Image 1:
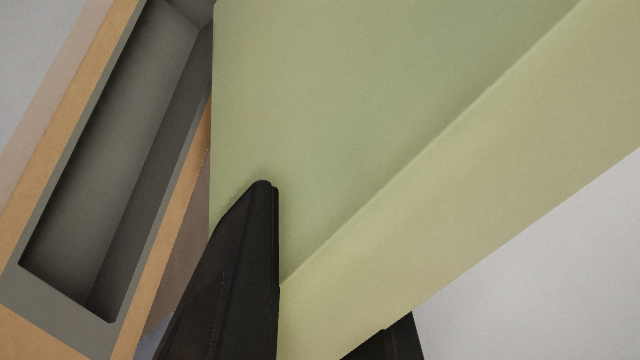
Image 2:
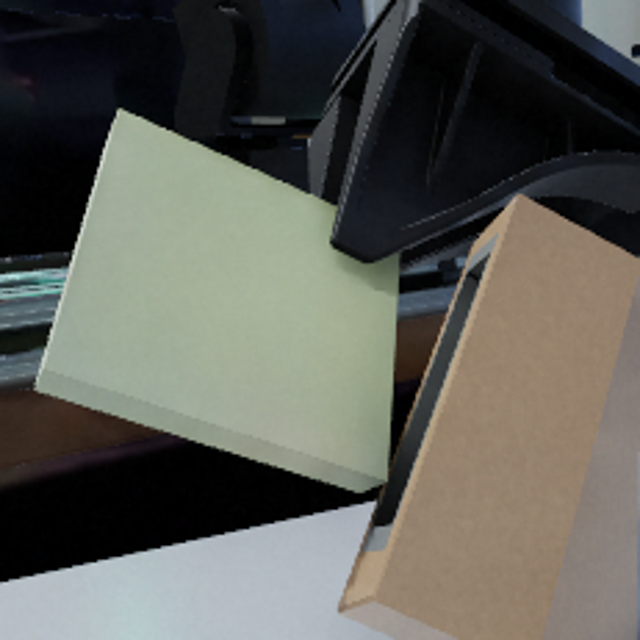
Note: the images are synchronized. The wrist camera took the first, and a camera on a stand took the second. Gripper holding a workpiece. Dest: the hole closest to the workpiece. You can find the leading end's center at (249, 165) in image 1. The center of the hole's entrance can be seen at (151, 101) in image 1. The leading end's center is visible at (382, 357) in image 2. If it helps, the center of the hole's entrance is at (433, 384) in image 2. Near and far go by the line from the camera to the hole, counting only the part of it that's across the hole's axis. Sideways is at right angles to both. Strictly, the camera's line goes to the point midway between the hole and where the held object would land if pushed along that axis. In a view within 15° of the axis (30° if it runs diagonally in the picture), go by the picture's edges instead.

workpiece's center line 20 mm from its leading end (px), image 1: (316, 87)
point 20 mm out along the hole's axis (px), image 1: (213, 48)
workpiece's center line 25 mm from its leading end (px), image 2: (292, 327)
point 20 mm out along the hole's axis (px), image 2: (358, 347)
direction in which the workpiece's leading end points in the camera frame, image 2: [0.89, 0.28, 0.36]
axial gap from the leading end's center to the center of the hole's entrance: 11.2 mm
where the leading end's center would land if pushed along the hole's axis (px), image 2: (420, 376)
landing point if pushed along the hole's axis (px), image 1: (213, 187)
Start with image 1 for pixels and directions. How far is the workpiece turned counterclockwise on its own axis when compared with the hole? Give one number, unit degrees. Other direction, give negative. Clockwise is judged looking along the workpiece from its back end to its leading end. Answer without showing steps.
10
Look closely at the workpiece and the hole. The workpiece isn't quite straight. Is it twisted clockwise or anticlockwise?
anticlockwise
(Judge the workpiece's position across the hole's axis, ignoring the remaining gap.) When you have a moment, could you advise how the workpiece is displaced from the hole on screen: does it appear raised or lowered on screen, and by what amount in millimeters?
Lowered, 18.0 mm
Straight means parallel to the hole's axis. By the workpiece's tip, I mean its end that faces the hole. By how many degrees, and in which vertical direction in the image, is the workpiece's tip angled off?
13° down
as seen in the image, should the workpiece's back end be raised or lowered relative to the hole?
it should be lowered.
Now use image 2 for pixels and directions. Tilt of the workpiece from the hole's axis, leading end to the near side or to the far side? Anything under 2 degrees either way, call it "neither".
far side
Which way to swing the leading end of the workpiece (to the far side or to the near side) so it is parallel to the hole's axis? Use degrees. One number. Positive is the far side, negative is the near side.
-13
